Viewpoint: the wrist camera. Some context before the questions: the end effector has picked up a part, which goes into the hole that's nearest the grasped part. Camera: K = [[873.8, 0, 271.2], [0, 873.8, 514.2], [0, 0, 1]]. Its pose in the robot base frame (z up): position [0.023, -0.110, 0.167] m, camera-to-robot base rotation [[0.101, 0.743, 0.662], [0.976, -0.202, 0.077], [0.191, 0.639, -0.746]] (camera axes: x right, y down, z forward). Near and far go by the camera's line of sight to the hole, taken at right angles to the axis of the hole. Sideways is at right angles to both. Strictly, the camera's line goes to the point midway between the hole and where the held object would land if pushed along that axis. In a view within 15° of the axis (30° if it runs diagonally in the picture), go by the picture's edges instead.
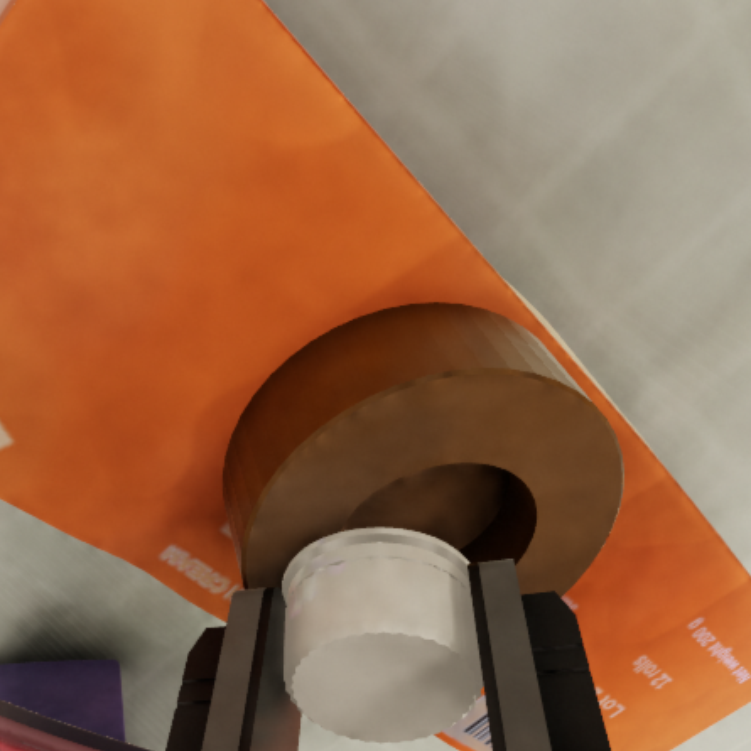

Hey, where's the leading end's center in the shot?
(379, 595)

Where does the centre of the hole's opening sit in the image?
(436, 542)

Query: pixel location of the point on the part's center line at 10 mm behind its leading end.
(380, 642)

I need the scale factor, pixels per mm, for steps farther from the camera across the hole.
4.2

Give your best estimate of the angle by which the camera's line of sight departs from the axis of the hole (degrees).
47

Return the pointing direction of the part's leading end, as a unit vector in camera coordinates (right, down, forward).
[0.08, -0.65, 0.75]

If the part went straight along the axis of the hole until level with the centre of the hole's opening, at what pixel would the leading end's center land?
(371, 574)

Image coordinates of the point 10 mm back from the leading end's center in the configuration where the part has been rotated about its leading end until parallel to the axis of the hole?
(398, 641)

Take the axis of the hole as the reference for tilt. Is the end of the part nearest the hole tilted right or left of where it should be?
right

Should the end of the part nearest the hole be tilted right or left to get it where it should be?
left

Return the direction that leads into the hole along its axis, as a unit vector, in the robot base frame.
[0.00, 0.00, -1.00]

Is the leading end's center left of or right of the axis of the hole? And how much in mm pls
11.9 mm left

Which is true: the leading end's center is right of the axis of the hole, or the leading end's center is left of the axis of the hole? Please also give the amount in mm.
11.9 mm left

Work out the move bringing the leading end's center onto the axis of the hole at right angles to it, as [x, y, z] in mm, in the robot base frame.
[-4.2, 11.1, 0.0]

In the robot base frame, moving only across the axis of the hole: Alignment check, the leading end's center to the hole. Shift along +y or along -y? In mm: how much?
11.1 mm +y

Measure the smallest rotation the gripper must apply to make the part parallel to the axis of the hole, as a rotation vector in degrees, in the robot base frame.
[-16, 1, 0]
